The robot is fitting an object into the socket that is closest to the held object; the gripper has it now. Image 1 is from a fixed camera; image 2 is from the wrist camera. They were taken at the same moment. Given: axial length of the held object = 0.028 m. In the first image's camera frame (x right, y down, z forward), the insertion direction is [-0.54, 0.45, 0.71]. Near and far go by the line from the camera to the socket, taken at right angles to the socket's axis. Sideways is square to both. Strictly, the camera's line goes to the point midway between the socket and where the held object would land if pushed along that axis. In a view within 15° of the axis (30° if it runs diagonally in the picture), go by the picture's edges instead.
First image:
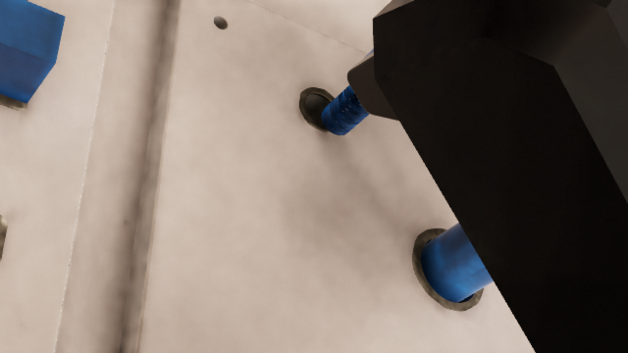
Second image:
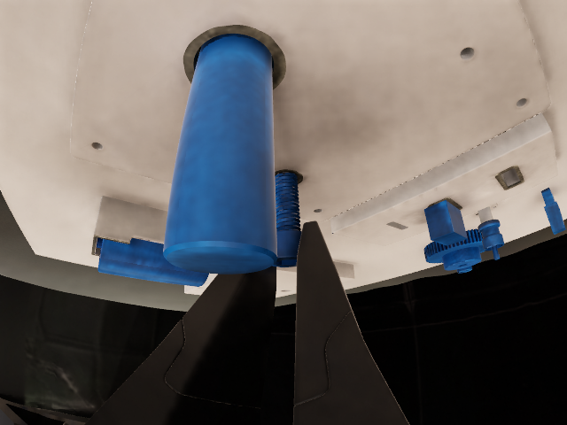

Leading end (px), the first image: (335, 121)
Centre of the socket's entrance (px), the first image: (320, 109)
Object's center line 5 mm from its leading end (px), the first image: (347, 110)
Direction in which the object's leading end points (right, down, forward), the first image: [-0.53, 0.46, 0.71]
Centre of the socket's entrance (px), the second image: (284, 179)
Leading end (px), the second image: (284, 178)
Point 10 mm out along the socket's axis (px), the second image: (285, 205)
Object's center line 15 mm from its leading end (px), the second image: (286, 220)
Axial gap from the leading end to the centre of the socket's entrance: 2 mm
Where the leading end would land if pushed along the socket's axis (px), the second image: (284, 172)
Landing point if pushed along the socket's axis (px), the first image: (330, 125)
